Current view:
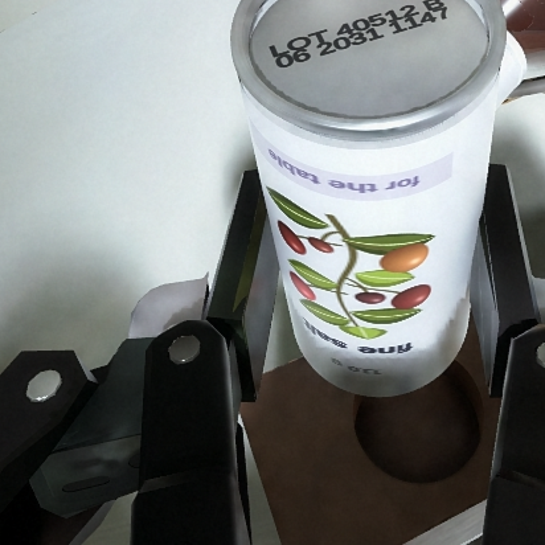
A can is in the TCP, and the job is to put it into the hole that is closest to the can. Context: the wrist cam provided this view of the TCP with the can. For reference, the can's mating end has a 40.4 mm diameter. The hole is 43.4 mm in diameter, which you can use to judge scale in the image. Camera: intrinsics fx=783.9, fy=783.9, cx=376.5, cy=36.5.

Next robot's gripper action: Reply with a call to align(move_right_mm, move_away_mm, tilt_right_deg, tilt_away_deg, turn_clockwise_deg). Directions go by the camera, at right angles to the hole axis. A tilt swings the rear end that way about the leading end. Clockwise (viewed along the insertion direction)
align(11.2, 14.5, 1, 0, 0)
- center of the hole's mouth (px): (418, 411)
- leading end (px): (380, 306)
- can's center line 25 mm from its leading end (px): (377, 249)
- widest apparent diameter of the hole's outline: 138 px
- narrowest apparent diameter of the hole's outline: 130 px
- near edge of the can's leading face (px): (375, 396)
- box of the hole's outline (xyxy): [352, 346, 484, 483]
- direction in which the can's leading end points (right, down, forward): [0.02, 0.71, 0.70]
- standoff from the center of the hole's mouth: 100.6 mm
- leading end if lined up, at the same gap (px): (429, 251)
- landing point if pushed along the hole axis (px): (382, 456)
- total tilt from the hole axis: 1°
